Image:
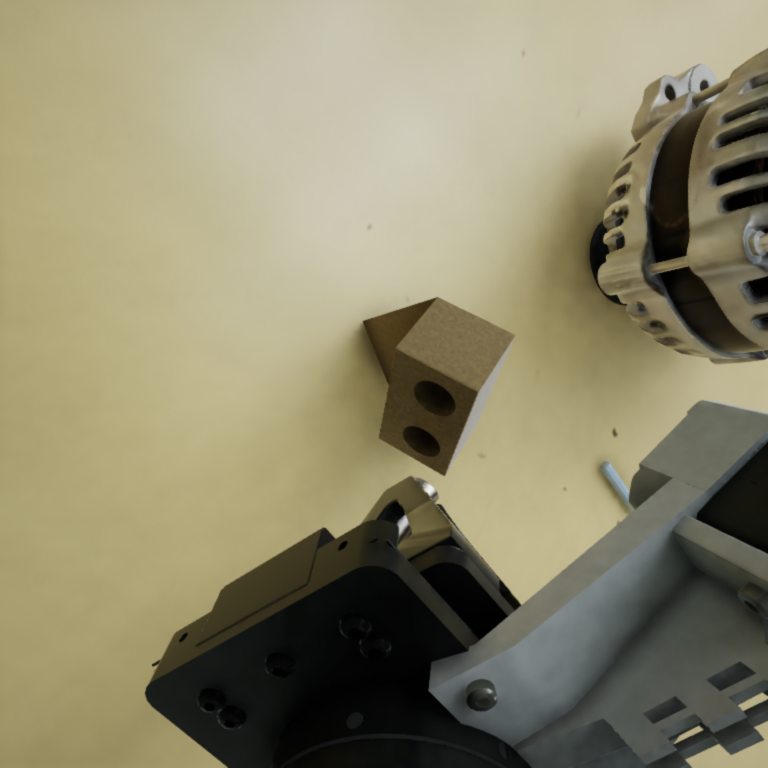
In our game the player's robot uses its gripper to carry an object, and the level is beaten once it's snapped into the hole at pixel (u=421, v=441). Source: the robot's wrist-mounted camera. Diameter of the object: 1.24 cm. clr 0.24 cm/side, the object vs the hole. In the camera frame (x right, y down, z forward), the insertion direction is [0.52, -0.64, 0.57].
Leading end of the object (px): [426, 487]
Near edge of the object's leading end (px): [429, 482]
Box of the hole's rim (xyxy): [402, 426, 440, 456]
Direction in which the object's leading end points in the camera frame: [0.60, -0.67, 0.44]
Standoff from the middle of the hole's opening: 17.1 mm
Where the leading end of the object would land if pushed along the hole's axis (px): [446, 455]
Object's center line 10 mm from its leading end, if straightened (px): [413, 507]
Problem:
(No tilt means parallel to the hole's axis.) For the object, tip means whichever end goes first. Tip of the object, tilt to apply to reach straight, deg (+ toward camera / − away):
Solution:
-8°
